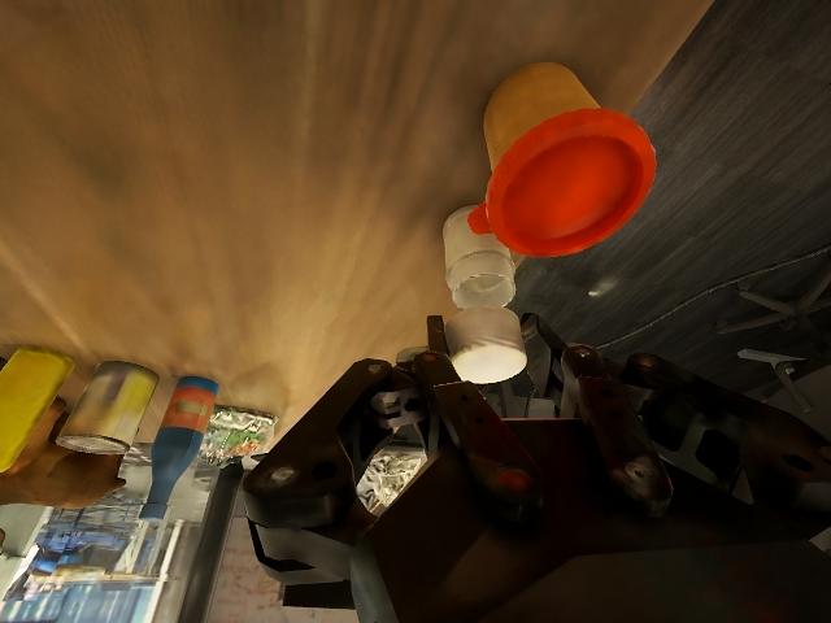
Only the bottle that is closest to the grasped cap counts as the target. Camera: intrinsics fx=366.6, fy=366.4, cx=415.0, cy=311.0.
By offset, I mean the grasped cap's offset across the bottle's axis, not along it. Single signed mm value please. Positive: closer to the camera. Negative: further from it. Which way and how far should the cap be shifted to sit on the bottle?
1.6
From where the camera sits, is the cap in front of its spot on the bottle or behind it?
behind
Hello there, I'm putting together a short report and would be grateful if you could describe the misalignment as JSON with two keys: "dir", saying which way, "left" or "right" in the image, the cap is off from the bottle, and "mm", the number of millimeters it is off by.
{"dir": "left", "mm": 3.5}
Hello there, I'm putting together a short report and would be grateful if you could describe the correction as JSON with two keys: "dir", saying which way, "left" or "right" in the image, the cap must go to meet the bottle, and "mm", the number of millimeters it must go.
{"dir": "right", "mm": 3.5}
